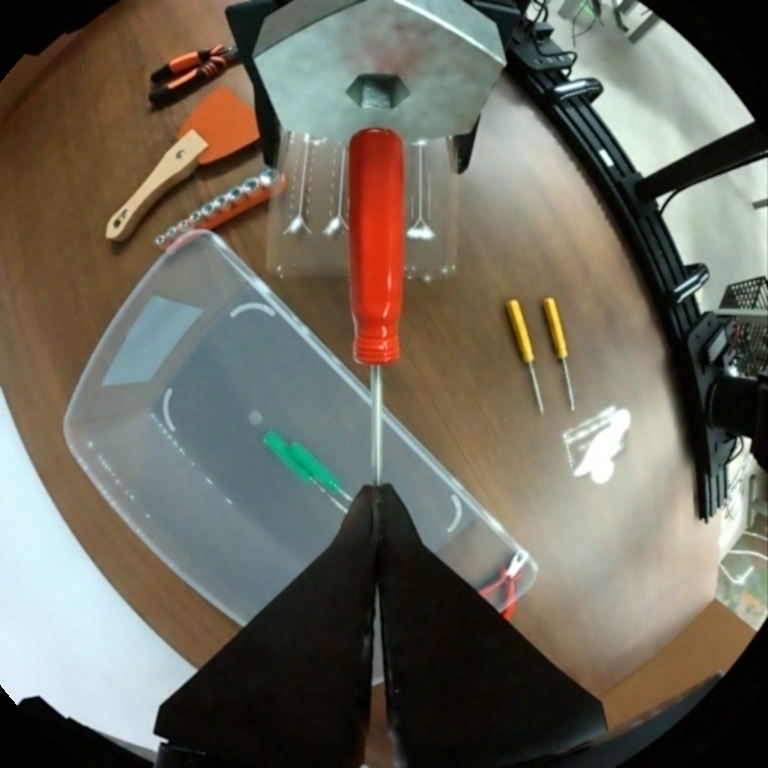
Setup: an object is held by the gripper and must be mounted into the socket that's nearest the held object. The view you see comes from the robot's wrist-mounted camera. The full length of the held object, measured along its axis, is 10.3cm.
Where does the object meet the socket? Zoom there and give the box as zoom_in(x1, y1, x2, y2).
zoom_in(200, 0, 570, 370)
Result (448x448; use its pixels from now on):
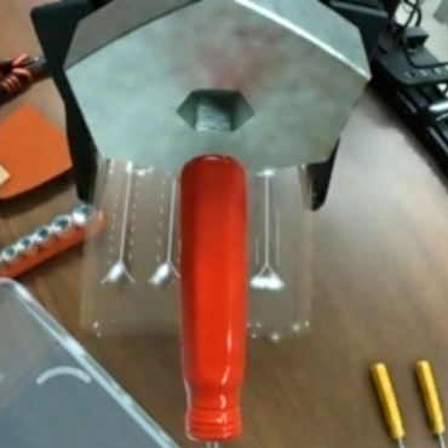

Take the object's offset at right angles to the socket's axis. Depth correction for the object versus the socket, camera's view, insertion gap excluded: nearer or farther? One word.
nearer

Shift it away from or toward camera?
Toward

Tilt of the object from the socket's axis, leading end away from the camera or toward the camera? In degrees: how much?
12.6° toward

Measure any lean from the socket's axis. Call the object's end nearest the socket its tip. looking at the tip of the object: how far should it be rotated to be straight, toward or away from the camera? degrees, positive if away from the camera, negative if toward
+12.6°

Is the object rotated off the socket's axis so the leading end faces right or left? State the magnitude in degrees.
0.9° left

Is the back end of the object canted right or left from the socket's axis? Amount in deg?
0.9° right
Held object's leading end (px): [213, 159]
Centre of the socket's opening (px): [215, 111]
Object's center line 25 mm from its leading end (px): [213, 287]
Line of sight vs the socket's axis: 47.6°
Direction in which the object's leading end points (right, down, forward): [0.00, -0.94, -0.34]
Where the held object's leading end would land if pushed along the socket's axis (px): [214, 120]
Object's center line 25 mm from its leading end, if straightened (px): [210, 281]
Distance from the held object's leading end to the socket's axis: 2.8 mm
